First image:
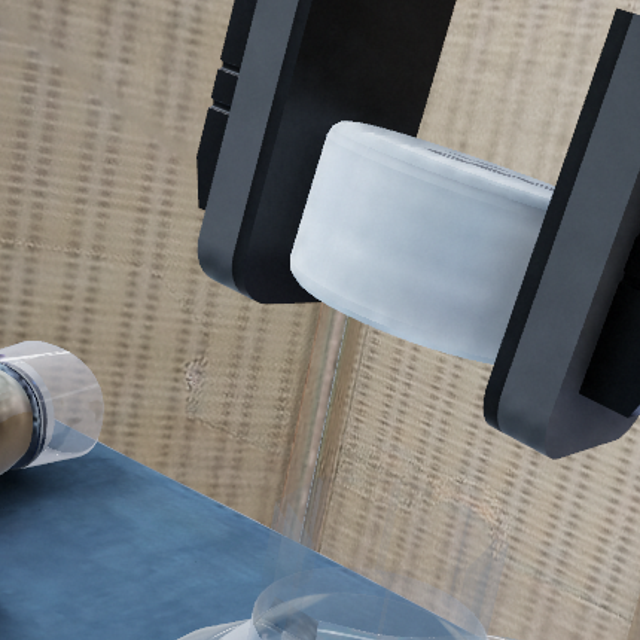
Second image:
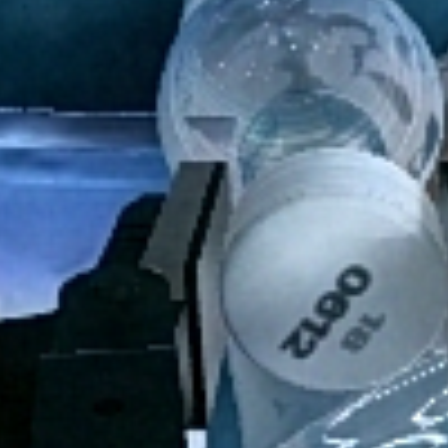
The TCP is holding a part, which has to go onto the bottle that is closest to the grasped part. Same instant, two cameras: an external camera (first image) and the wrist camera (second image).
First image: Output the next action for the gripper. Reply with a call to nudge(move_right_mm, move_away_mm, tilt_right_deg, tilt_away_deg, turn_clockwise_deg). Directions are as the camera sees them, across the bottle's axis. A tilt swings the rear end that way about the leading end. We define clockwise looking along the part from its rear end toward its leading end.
nudge(0.3, 0.2, -7, -1, 0)

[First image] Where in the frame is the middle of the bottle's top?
[393, 522]

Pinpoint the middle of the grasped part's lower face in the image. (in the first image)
[432, 316]

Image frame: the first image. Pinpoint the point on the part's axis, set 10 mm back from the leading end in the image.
[463, 224]

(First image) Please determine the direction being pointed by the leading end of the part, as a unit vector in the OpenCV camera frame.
[-0.33, 0.92, 0.20]

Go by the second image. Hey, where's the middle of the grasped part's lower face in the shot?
[333, 243]

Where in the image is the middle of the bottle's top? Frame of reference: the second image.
[319, 190]

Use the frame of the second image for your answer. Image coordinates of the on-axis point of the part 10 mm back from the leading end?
[334, 277]

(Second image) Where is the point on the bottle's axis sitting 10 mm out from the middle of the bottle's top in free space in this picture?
[324, 212]

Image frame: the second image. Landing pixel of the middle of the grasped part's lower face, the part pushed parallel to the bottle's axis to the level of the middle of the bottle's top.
[320, 189]

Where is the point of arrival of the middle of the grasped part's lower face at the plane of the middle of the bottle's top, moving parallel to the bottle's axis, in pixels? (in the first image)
[391, 522]
